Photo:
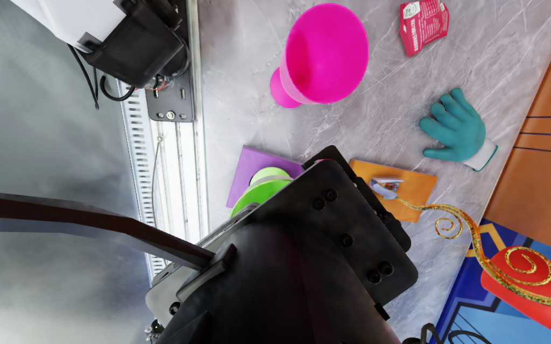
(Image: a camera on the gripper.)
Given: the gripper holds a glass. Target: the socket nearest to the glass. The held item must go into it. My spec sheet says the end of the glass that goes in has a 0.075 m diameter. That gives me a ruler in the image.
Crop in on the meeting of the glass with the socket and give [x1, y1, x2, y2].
[220, 120, 320, 220]
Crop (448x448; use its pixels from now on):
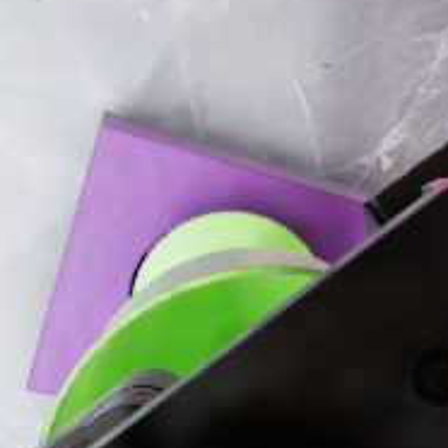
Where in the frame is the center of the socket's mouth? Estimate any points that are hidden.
(218, 301)
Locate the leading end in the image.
(230, 309)
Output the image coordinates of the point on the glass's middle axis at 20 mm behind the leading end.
(232, 320)
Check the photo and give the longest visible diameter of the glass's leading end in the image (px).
197
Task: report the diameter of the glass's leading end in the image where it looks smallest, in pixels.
192
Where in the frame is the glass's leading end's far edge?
(256, 400)
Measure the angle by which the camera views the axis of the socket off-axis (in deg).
22
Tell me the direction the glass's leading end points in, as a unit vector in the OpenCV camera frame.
[-0.06, -0.11, 0.99]
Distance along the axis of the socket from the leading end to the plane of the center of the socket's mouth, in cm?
Hard to tell at this size: roughly 1.1 to 4.6 cm. A closer look would settle it.
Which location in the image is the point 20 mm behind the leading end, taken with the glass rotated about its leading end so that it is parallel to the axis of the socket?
(236, 329)
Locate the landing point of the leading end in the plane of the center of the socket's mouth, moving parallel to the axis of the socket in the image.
(221, 280)
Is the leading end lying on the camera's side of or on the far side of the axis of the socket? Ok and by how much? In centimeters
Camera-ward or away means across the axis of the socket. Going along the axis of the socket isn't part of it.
0.9 cm to the camera's side
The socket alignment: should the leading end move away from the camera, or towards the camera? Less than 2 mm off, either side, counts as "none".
Away
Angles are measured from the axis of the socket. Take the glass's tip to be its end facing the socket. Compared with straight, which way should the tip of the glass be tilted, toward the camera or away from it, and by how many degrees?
Toward the camera, 11°
